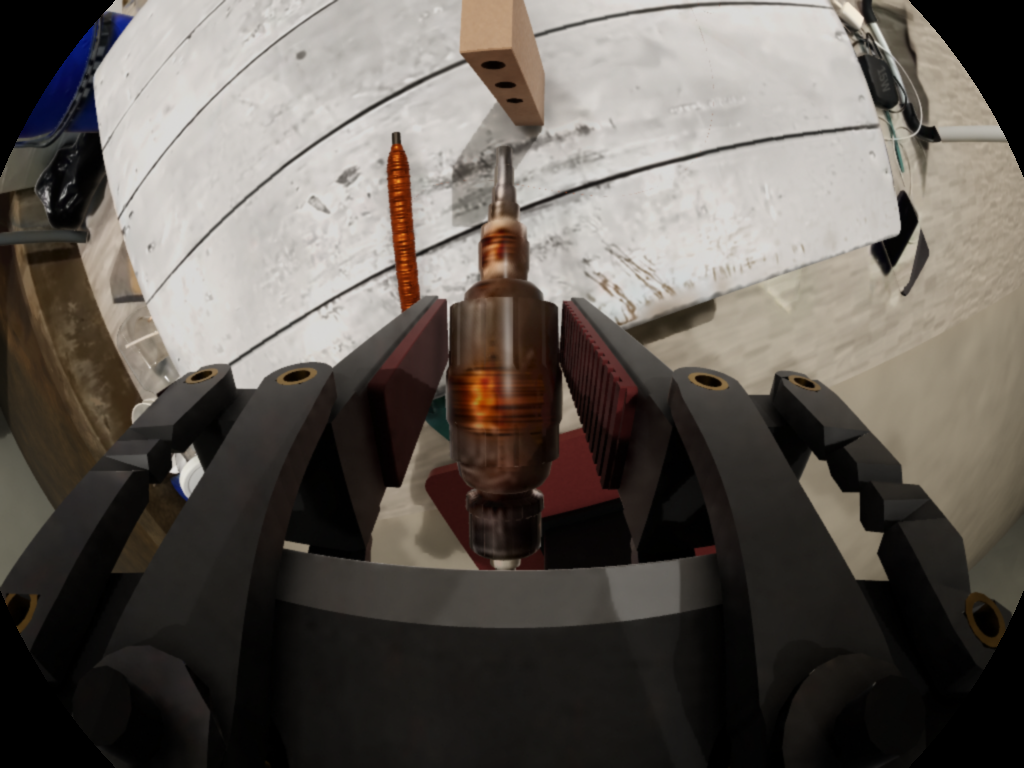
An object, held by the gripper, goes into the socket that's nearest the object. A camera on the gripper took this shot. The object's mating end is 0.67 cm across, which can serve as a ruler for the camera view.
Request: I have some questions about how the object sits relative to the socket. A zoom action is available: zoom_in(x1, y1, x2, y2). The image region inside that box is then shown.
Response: zoom_in(430, 20, 610, 200)
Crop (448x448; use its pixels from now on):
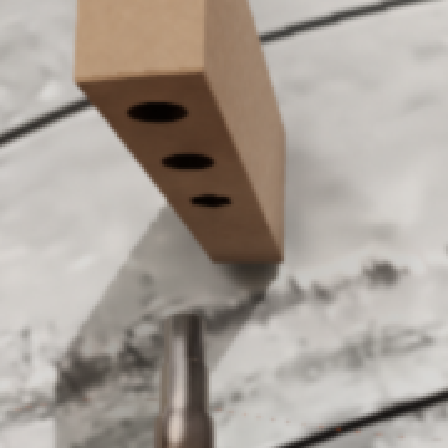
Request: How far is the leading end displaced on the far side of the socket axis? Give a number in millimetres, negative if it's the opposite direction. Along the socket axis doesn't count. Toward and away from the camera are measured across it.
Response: -2.6
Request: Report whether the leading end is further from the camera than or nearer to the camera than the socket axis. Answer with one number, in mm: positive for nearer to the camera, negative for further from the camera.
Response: 2.6
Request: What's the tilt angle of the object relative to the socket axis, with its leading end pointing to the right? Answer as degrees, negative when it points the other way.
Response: -1
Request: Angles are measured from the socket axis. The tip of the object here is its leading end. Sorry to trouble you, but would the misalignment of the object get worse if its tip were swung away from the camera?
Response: Yes
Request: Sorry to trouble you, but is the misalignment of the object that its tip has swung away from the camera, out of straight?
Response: Yes
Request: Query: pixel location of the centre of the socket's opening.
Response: [187, 162]
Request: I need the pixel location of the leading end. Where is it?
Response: [184, 319]
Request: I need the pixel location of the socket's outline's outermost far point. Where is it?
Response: [187, 170]
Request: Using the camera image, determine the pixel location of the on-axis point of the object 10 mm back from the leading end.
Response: [184, 376]
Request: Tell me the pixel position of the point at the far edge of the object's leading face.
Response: [184, 330]
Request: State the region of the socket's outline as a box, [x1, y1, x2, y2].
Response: [161, 153, 214, 170]
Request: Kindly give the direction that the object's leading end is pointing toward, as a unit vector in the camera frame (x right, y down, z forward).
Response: [0.00, -1.00, -0.01]
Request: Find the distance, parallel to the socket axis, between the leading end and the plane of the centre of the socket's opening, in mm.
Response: 26.1 mm
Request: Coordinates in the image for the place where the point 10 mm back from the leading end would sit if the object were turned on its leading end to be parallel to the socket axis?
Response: [183, 385]
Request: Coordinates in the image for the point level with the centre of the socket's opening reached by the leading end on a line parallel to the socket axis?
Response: [188, 156]
